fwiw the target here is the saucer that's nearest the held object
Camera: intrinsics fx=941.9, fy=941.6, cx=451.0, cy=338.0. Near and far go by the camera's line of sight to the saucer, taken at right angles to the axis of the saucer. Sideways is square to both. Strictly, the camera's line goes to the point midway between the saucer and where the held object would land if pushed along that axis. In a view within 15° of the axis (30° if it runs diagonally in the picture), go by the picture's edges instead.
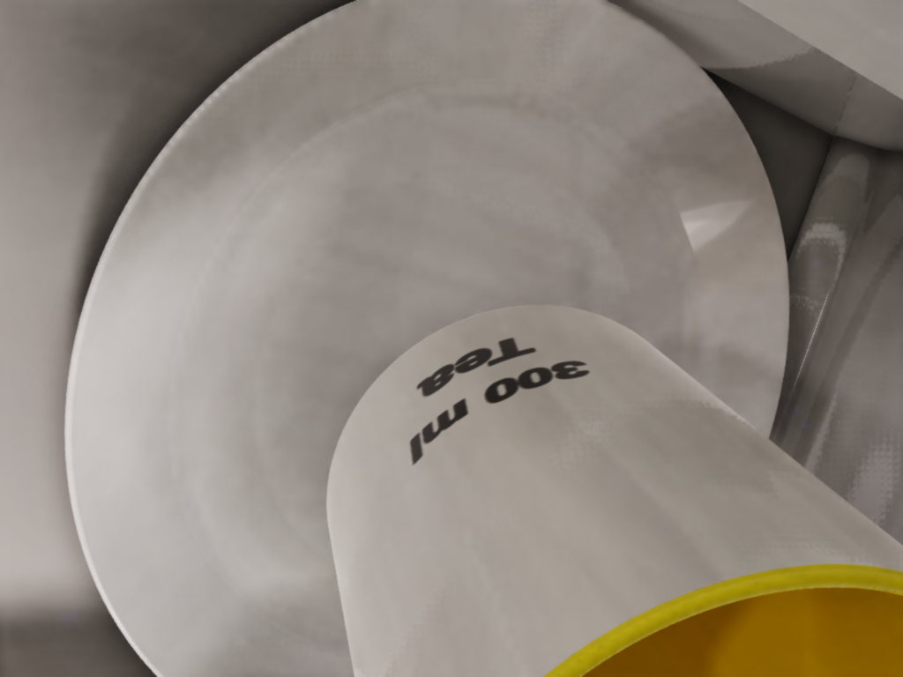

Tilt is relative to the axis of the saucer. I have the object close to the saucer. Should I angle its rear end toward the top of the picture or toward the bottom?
Top

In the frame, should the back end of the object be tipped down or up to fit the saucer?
up

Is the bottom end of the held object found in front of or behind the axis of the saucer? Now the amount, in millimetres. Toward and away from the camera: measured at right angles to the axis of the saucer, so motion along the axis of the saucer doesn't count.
3 mm in front

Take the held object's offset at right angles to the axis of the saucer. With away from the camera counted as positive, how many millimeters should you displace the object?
3 mm

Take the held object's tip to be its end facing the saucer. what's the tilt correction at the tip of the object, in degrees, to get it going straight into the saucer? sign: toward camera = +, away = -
+9°

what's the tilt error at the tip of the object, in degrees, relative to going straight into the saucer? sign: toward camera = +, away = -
-9°

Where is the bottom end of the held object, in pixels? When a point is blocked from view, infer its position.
(517, 483)

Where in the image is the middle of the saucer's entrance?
(497, 401)

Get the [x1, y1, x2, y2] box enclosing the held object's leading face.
[327, 303, 691, 641]

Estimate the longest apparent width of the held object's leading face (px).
379

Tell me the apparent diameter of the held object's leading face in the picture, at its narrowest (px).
321

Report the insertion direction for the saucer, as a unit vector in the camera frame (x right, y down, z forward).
[-0.46, -0.25, 0.85]

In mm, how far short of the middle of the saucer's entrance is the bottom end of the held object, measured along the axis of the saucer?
27 mm

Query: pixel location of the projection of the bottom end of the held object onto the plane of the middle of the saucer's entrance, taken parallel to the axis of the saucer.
(457, 440)
